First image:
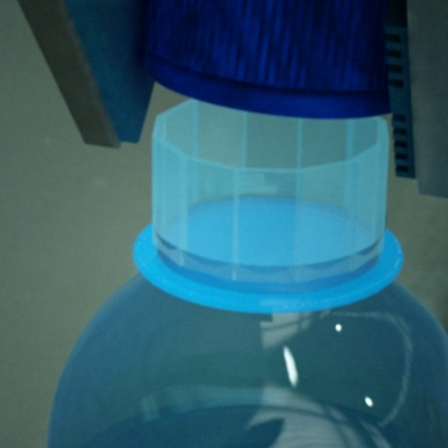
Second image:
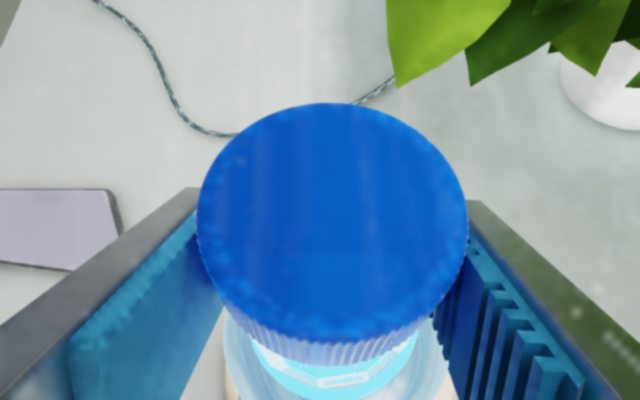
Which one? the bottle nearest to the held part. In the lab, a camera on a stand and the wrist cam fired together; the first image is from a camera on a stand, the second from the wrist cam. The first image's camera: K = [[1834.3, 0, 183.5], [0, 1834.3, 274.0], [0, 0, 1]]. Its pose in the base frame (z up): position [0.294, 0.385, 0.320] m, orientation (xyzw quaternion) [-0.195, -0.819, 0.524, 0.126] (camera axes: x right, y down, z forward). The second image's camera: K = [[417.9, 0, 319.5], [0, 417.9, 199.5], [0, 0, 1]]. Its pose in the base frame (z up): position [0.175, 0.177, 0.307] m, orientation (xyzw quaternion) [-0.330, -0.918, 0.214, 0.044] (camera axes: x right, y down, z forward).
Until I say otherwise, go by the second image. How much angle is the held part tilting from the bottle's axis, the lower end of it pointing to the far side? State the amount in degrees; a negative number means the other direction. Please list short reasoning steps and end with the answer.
Lower end at (328, 254)
20 mm back along its center line: (332, 200)
If it were straight, that would be at (322, 212)
The difference has a component of 10.7 px to the far side
At about 6.18 px/mm, that's 10.7 / 6.18 = 1.7 mm
Its top leans asin(1.7 / 20) = 5° that way, so its lower end points to the near side
Answer: -5
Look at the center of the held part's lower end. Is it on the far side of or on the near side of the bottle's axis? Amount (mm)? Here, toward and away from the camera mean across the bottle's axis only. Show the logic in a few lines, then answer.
The second image: lower end at (328, 254), bottle at (328, 287)
The first image: lower end at (277, 83), bottle at (270, 128)
Let g be the gap along the axis, d the offset away from the second image's camera, and s the offset to the right in the second image
s ≈ 0.9 mm
In the second image it looks 6.0 mm out along the axis: 0.23 g + 0.97 d - 0.02 s = 6.0
In the first image it looks 6.9 mm out along the axis: 0.94 g + 0.35 d = 6.9
Solving: g = 5.5 mm, d = 4.9 mm
Answer: Far side, 4.9 mm
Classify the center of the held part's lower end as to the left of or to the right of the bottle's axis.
Right
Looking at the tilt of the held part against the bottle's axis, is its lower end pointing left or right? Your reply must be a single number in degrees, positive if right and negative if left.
-5
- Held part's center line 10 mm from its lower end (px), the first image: (286, 17)
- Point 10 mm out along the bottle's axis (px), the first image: (272, 64)
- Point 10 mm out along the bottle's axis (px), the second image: (326, 273)
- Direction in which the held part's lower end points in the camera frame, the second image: [-0.02, 0.51, 0.86]
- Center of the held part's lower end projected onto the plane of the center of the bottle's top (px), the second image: (329, 262)
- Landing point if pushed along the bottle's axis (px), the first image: (277, 117)
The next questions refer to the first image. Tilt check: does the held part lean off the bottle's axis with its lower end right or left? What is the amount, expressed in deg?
Left, 5°
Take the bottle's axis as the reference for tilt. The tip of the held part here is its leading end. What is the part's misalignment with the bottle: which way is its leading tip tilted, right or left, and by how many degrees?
Left, 5 degrees
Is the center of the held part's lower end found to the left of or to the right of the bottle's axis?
Right
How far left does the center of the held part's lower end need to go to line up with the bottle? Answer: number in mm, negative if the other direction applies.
1.0
